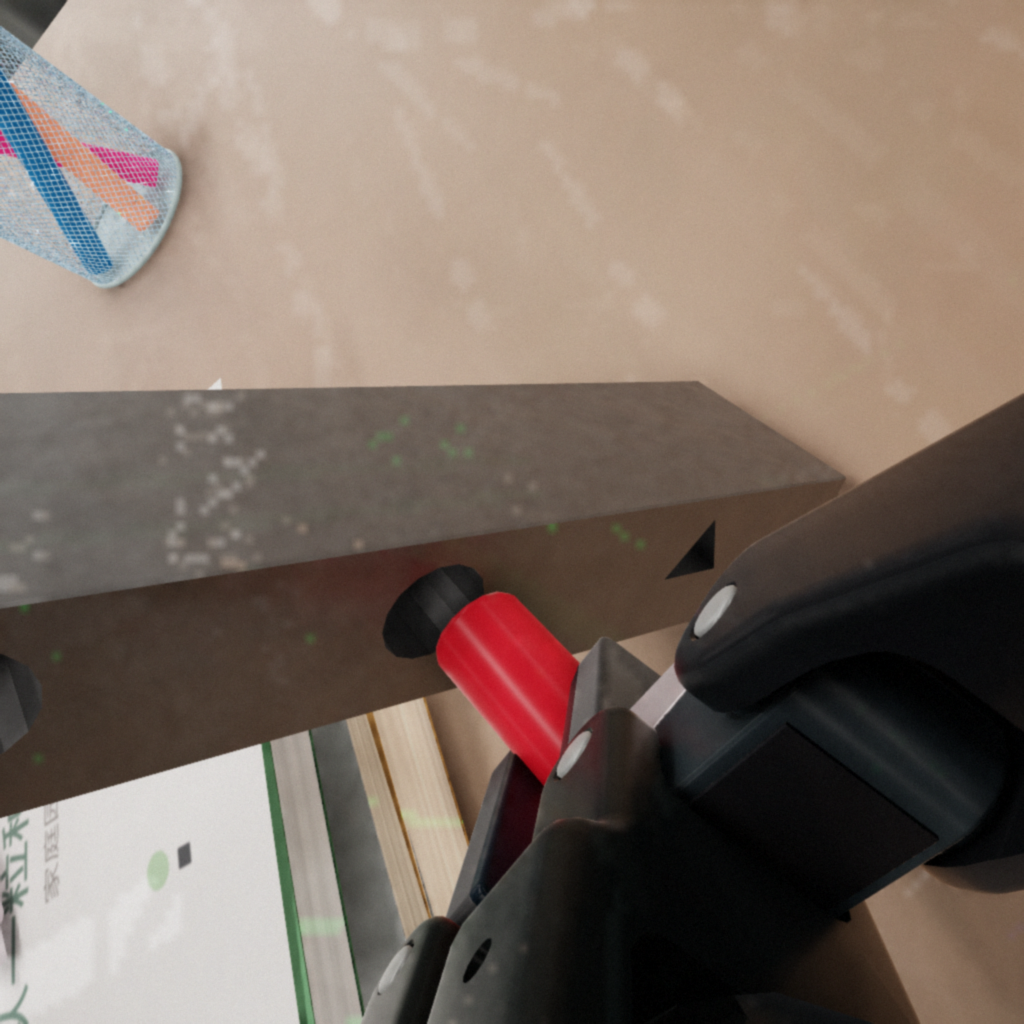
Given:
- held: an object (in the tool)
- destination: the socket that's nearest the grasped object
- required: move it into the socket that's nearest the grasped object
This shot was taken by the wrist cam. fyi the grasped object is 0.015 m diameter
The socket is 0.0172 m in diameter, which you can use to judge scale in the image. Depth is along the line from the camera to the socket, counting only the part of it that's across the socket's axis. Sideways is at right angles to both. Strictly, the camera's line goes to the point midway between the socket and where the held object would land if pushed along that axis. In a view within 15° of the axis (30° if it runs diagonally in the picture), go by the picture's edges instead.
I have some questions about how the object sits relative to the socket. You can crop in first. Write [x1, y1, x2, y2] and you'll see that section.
[320, 450, 650, 780]
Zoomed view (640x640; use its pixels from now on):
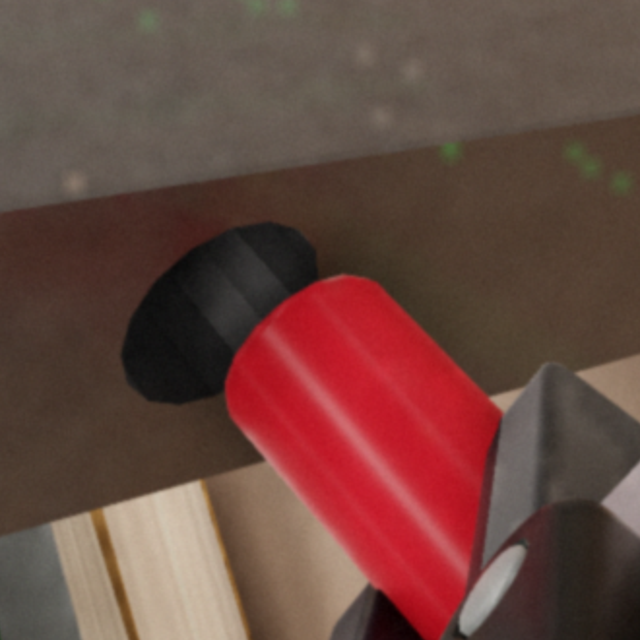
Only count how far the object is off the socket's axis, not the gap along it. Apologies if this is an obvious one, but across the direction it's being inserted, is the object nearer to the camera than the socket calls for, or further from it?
further
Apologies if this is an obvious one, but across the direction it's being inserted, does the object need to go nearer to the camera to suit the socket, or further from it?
nearer
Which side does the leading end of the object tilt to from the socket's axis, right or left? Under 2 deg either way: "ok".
ok
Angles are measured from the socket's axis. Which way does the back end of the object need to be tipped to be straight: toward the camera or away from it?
The back end needs to be tipped toward the camera.
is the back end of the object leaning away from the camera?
yes
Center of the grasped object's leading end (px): (297,342)
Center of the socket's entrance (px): (222,315)
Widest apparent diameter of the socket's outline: 231 px
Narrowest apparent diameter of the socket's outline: 135 px
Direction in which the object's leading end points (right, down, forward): [-0.62, -0.59, 0.53]
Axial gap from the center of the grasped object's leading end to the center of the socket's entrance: 3.6 mm
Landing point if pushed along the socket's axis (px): (272,313)
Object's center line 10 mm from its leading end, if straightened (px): (371,428)
